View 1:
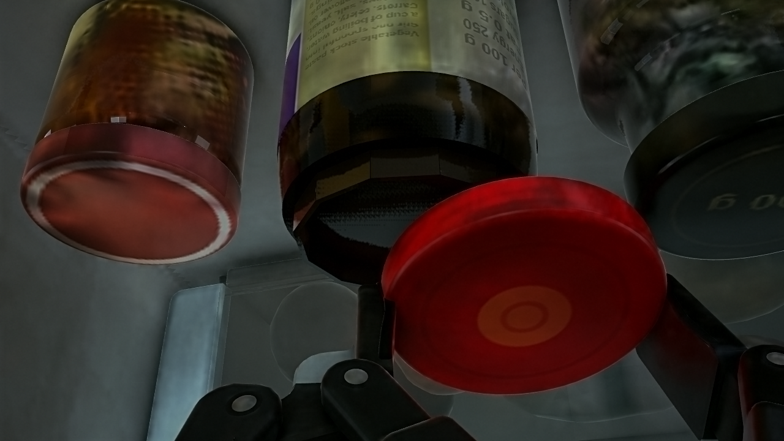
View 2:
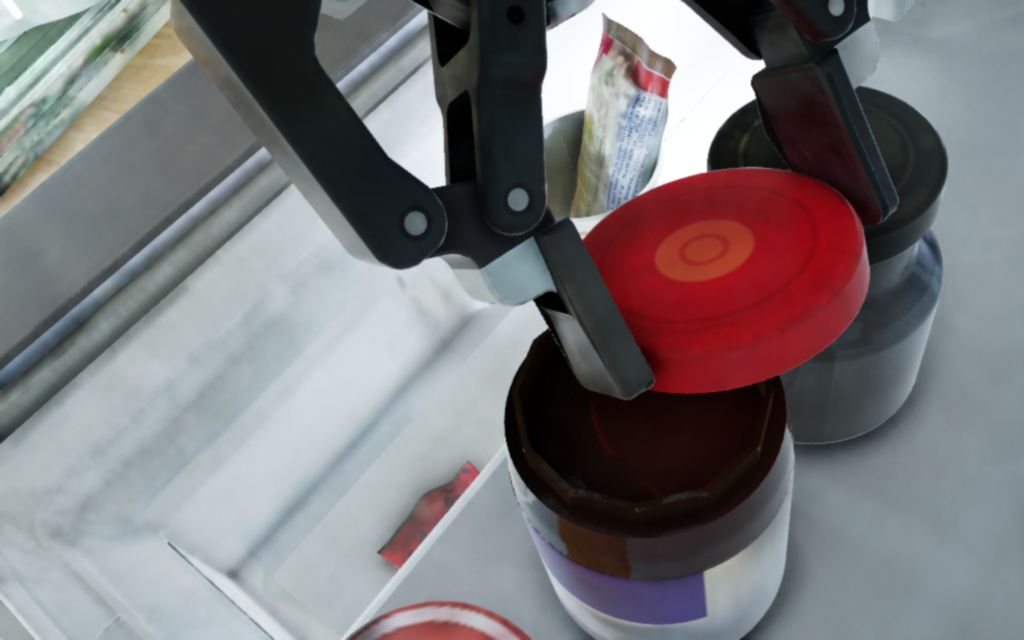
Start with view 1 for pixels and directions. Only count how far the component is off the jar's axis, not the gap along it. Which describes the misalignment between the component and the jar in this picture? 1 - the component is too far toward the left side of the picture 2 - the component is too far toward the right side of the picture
2
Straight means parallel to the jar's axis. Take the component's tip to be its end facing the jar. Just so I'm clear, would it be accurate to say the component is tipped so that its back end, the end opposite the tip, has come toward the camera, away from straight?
Yes
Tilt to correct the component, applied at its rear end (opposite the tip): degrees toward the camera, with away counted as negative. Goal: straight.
-15.7°
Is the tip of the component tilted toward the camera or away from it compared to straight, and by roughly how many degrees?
Away from the camera, 15.7°
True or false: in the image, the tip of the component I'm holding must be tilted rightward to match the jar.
True
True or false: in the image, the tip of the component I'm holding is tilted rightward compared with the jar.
False
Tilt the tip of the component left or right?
Right
